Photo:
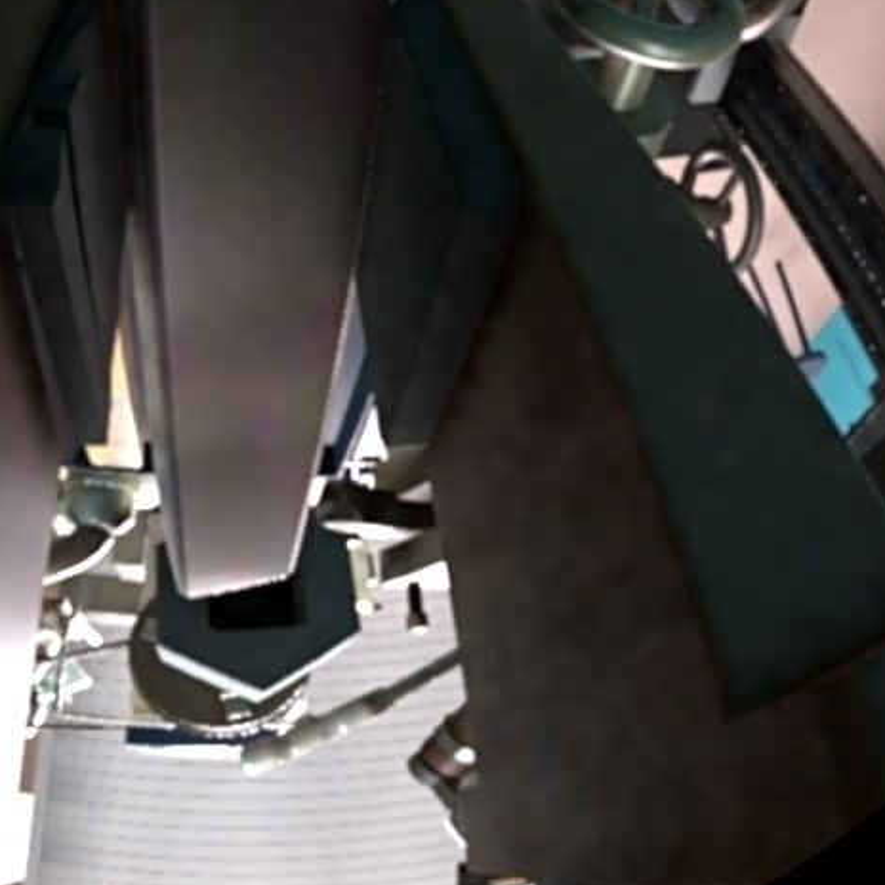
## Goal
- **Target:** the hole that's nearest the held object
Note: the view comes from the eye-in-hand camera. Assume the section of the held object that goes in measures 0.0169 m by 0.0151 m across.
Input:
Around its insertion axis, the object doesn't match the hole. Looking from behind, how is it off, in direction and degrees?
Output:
Counter-clockwise by 11°
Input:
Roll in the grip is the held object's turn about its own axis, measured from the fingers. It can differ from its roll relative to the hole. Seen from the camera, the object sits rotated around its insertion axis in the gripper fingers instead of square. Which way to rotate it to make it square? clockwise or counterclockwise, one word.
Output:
clockwise
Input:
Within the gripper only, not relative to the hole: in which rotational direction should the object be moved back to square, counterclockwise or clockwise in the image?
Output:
Clockwise
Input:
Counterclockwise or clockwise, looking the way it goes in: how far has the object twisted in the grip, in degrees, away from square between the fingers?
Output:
counterclockwise, 14 degrees
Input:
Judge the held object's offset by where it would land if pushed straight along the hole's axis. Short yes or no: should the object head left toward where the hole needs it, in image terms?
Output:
No
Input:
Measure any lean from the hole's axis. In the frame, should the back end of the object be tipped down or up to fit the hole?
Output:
down
